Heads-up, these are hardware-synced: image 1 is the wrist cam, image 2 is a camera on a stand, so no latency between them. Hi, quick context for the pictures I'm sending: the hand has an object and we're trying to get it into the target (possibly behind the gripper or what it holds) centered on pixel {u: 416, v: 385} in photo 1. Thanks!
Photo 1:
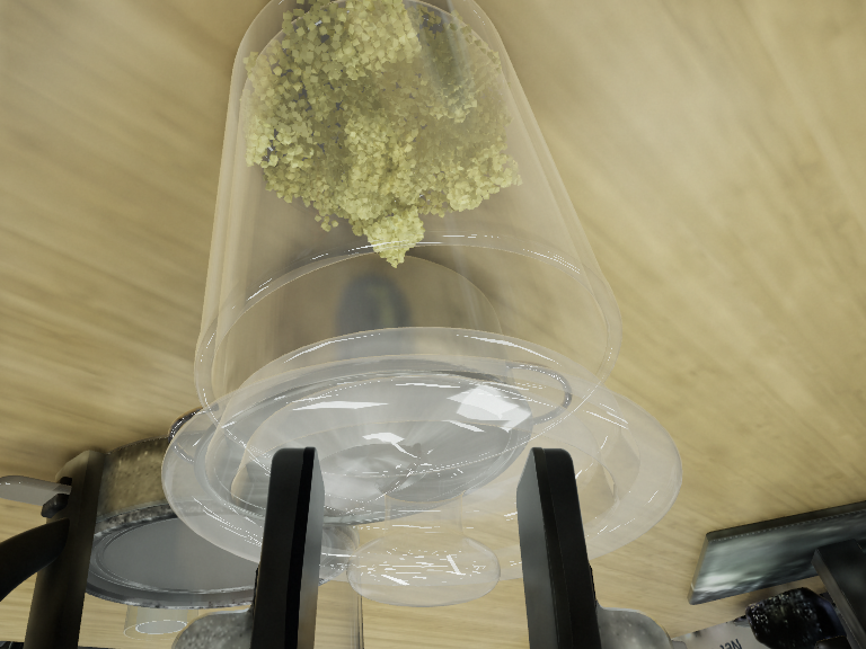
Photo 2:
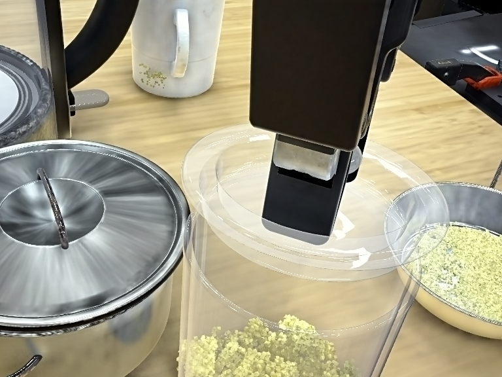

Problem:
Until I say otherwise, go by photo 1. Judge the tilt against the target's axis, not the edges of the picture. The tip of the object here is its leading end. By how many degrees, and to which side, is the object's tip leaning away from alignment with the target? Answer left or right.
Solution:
7 degrees, right
